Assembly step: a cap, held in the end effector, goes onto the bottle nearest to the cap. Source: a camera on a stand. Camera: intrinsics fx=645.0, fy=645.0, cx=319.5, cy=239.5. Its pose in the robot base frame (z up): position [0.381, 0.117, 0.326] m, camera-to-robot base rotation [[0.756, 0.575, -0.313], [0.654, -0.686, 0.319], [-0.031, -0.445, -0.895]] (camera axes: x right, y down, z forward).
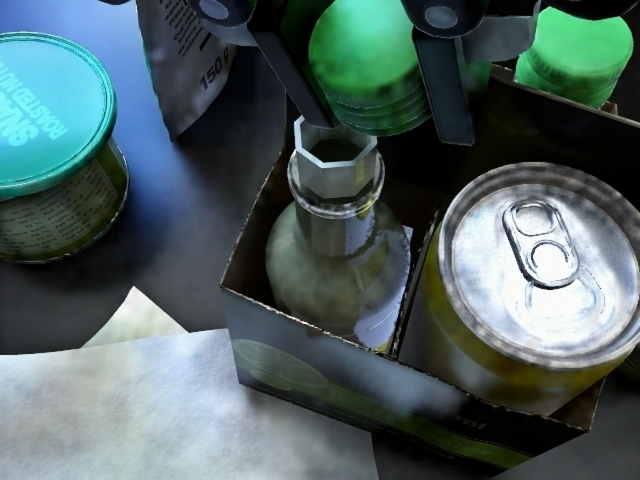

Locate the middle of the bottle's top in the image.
(335, 132)

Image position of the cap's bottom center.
(389, 85)

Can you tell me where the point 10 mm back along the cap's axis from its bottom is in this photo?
(378, 57)

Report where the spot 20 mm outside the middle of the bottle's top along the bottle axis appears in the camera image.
(334, 75)

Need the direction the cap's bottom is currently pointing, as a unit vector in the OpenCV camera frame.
[0.31, 0.33, 0.89]

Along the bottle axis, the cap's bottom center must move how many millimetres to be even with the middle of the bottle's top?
19 mm

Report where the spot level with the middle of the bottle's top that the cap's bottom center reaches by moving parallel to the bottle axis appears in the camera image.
(384, 138)

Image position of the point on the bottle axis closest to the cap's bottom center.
(334, 78)

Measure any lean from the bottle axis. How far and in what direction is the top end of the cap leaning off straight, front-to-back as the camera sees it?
7° toward the camera

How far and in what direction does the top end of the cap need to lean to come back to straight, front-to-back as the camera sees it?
7° away from the camera

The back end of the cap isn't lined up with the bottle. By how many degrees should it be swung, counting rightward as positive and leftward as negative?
+16°

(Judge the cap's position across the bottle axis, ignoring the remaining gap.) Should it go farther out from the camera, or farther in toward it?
Farther out from the camera, 1 mm.

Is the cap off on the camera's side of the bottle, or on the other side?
the camera's side

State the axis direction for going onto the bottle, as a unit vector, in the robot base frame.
[0.00, 0.00, -1.00]

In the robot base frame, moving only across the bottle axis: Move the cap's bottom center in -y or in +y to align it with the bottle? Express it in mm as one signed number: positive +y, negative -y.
-6

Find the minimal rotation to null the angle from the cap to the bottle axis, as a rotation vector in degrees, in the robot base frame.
[-15, 9, 0]

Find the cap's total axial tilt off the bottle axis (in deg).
17

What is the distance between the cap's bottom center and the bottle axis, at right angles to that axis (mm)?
12
